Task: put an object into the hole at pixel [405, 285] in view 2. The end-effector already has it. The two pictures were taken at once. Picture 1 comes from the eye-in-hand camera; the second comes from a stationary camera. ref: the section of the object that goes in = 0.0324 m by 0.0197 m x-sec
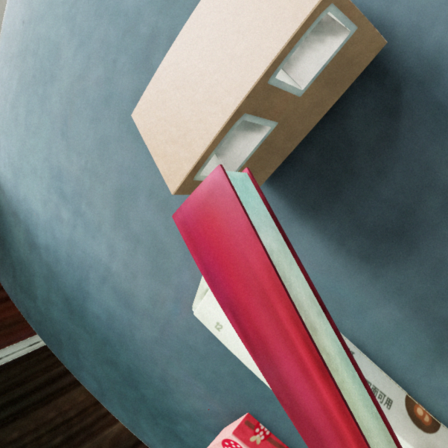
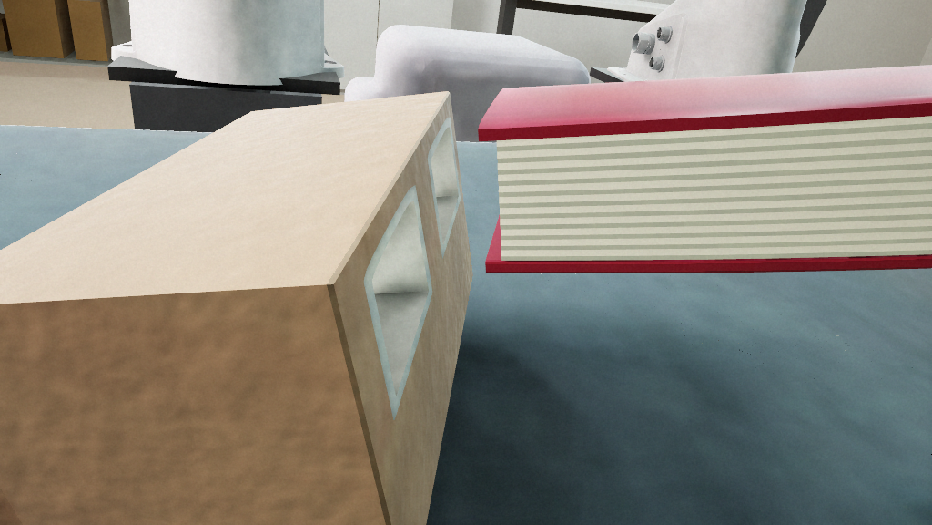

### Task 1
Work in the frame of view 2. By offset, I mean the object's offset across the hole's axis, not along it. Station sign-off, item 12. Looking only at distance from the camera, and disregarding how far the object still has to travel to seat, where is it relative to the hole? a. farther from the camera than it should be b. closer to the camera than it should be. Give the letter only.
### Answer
b
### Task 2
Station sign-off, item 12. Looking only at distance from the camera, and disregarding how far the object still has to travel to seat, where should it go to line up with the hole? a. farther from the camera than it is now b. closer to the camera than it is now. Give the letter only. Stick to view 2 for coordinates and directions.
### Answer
a
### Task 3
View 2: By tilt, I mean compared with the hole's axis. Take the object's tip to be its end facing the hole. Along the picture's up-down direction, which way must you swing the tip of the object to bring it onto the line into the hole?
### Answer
Downward
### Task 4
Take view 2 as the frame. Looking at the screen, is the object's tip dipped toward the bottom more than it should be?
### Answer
No
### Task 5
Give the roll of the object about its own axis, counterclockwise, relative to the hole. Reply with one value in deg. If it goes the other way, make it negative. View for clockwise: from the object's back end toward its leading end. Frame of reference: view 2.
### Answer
-3
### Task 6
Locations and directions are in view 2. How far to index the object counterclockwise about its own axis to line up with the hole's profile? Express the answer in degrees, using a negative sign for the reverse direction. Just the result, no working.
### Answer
3
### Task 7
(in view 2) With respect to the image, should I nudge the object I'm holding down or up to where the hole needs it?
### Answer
down
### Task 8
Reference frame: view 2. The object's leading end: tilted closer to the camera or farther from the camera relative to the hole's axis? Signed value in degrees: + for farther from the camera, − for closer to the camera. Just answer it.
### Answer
1
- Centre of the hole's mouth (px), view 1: (235, 151)
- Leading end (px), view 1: (209, 191)
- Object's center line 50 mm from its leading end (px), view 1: (273, 300)
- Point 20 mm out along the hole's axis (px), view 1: (257, 183)
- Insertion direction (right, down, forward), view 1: [-0.46, -0.76, 0.46]
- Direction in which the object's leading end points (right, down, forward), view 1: [-0.47, -0.79, 0.40]
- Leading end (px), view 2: (494, 168)
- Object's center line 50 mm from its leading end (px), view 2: (870, 157)
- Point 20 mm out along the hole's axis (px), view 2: (518, 279)
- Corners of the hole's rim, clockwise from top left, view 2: (412, 193), (428, 291), (396, 397), (370, 276)
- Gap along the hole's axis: 18.6 mm
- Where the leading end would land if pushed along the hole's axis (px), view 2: (371, 178)
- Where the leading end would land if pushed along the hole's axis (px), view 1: (189, 159)
